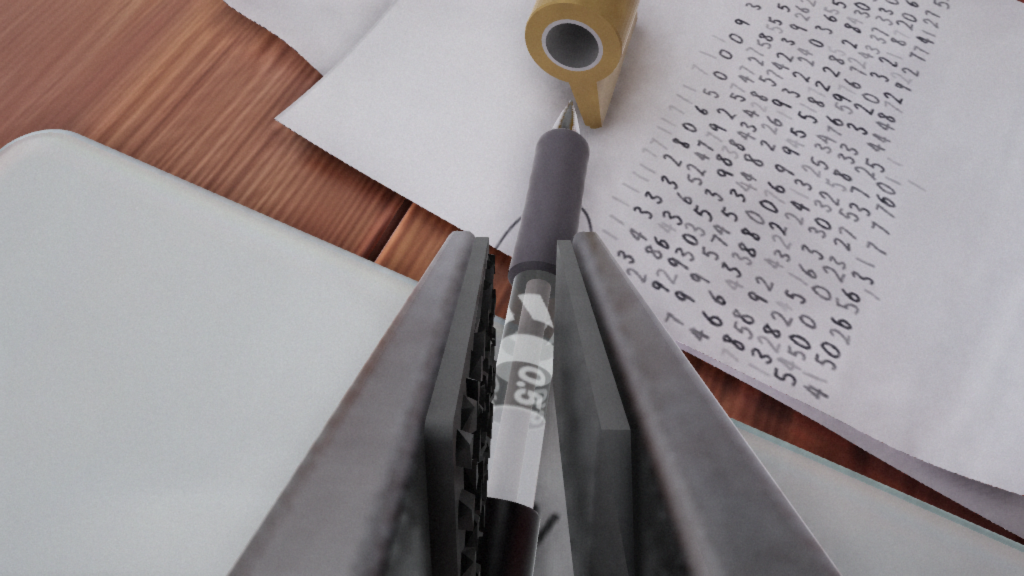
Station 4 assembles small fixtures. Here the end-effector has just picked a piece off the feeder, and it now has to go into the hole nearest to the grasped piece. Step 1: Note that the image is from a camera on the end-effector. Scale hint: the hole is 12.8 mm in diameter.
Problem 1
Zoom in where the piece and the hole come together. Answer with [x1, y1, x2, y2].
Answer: [470, 0, 740, 270]
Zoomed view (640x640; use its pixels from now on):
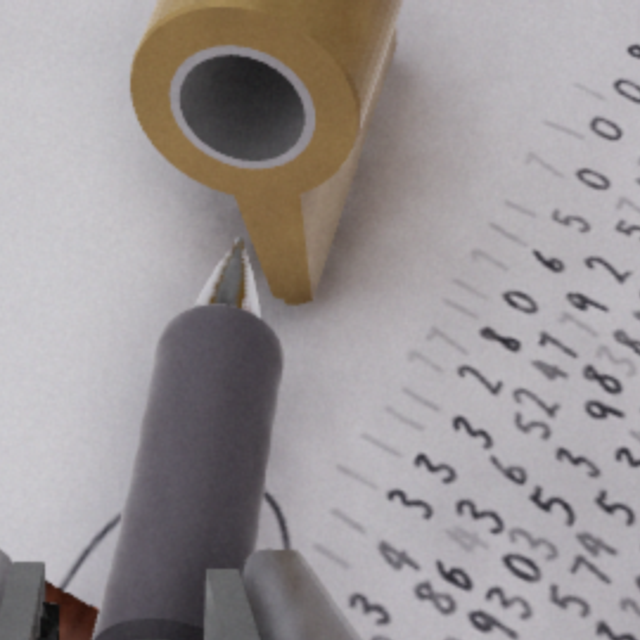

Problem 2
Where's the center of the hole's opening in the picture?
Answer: (241,110)

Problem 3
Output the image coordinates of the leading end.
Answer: (239,239)

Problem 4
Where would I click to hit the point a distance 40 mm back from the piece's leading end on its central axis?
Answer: (185,544)

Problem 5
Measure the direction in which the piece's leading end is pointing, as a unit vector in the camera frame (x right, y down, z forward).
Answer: [0.17, -0.82, 0.55]

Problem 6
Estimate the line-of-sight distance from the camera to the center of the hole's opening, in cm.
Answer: 14.2 cm

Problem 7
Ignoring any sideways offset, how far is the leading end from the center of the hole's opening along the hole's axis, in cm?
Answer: 0.96 cm

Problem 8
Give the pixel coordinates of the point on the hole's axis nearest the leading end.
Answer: (213,182)

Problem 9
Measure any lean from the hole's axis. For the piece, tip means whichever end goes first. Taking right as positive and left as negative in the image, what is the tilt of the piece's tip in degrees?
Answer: -6°

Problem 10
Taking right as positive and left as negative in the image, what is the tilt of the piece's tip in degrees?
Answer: -6°

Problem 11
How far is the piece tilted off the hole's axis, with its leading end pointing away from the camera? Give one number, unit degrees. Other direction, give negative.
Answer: 12

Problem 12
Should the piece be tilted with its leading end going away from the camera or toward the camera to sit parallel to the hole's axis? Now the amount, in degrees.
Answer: Toward, 12°

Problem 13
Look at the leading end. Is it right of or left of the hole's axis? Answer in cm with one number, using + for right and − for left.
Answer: 0.43

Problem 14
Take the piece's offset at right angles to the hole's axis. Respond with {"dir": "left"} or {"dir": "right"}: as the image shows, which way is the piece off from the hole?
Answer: {"dir": "right"}

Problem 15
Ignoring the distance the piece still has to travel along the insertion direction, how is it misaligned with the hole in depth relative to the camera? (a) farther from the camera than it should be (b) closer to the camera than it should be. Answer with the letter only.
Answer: a

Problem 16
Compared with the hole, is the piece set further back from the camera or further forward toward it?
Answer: Further back
